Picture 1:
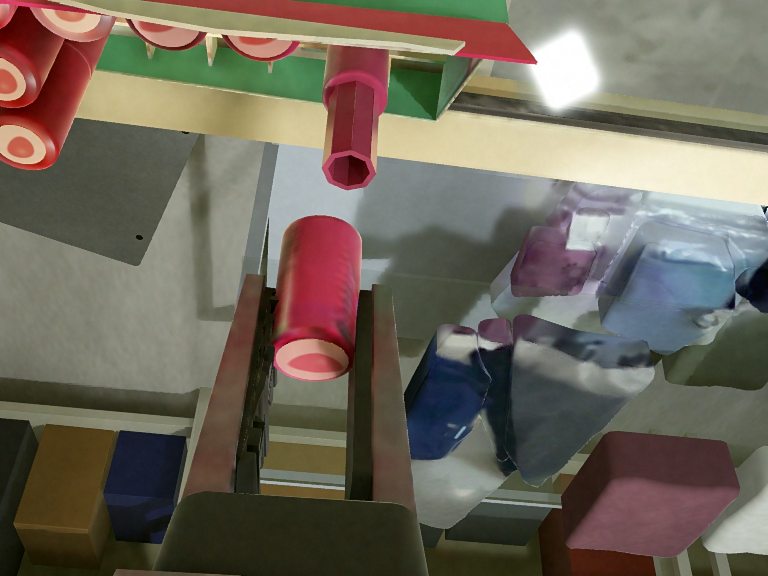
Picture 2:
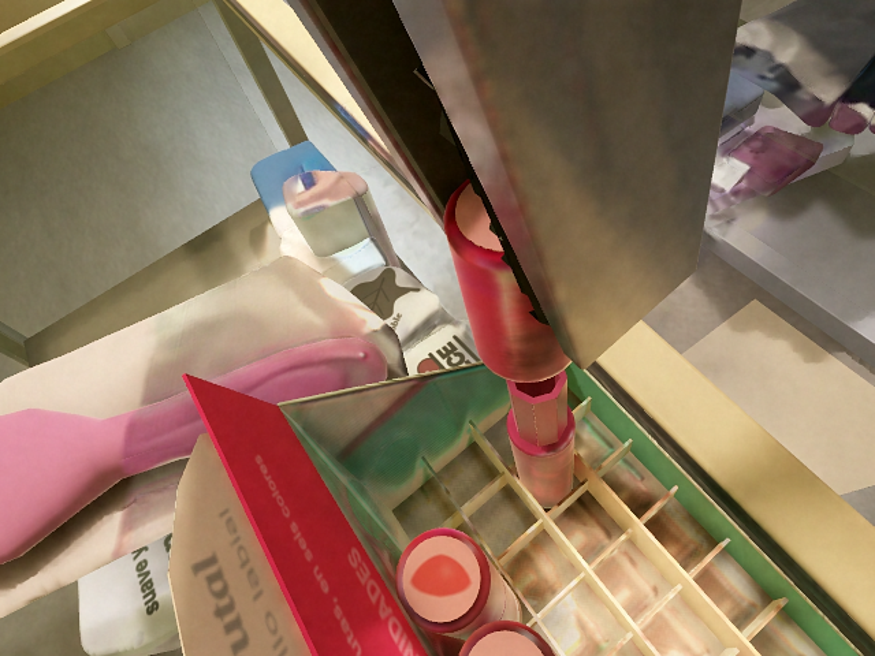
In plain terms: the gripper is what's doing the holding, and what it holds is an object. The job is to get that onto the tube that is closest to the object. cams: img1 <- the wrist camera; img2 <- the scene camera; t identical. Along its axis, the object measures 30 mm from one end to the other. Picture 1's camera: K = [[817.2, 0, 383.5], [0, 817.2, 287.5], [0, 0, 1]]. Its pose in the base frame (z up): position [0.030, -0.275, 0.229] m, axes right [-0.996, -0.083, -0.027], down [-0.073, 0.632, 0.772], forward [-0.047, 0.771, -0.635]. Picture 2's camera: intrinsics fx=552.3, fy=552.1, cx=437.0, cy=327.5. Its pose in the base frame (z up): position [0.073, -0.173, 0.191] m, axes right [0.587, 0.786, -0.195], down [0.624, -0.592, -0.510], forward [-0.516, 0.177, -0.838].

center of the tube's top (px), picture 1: (349, 170)
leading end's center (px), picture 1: (322, 241)
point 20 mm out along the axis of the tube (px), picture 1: (344, 232)
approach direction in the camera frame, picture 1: [0.03, -0.77, 0.64]
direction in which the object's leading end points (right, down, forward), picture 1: [0.02, -0.78, 0.62]
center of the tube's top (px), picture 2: (535, 375)
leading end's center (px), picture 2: (527, 336)
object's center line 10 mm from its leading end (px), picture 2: (523, 302)
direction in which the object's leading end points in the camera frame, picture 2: [0.19, 0.53, 0.83]
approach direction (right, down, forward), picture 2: [0.20, 0.51, 0.84]
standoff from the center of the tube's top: 27 mm
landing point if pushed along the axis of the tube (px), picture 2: (534, 402)
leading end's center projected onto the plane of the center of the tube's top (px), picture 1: (330, 156)
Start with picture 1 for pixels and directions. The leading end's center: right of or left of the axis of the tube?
left
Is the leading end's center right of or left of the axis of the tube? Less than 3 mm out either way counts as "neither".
left
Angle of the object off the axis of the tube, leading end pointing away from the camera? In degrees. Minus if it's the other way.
-1
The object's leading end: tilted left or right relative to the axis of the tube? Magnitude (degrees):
left, 1 degree
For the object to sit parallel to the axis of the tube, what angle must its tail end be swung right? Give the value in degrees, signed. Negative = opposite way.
-1
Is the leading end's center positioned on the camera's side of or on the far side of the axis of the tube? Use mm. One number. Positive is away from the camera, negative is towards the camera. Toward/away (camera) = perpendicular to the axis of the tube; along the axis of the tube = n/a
-4
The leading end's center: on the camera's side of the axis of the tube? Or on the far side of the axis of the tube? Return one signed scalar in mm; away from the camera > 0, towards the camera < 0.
-4
